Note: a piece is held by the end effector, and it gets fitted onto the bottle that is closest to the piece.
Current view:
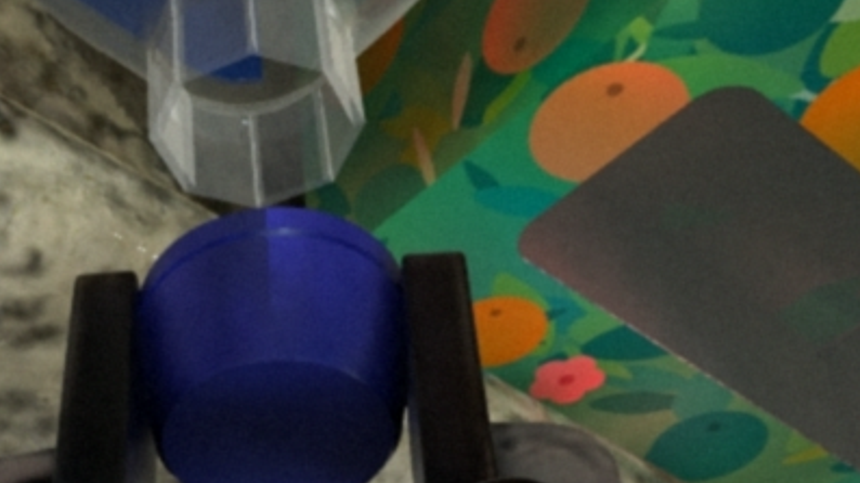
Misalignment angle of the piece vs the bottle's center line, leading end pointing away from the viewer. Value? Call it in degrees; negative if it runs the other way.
4

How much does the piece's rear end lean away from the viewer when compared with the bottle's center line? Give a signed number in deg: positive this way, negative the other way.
-4

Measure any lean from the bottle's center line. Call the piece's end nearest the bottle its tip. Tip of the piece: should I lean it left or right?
Left.

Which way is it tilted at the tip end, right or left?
right

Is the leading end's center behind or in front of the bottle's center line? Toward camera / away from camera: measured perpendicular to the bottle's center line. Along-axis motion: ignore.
Behind

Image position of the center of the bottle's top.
[255, 131]

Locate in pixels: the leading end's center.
[272, 305]

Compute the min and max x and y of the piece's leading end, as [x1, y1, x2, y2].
[138, 201, 406, 397]

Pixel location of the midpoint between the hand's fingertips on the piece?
[275, 329]

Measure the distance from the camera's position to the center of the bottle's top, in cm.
19.4 cm

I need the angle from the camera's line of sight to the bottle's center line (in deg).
41

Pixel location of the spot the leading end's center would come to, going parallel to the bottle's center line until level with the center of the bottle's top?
[262, 191]

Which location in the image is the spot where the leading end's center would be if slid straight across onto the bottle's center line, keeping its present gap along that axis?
[265, 244]
